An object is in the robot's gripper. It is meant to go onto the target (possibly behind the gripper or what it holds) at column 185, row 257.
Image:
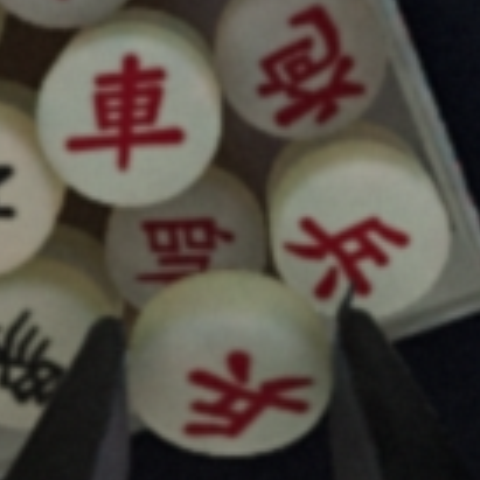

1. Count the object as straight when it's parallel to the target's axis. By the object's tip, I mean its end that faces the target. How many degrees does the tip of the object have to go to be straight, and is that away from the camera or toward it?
12°, away from the camera

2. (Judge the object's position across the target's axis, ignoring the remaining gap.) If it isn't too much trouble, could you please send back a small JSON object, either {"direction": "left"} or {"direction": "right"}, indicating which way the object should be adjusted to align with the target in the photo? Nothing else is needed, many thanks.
{"direction": "left"}

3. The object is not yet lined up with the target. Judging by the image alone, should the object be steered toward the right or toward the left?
Toward the left
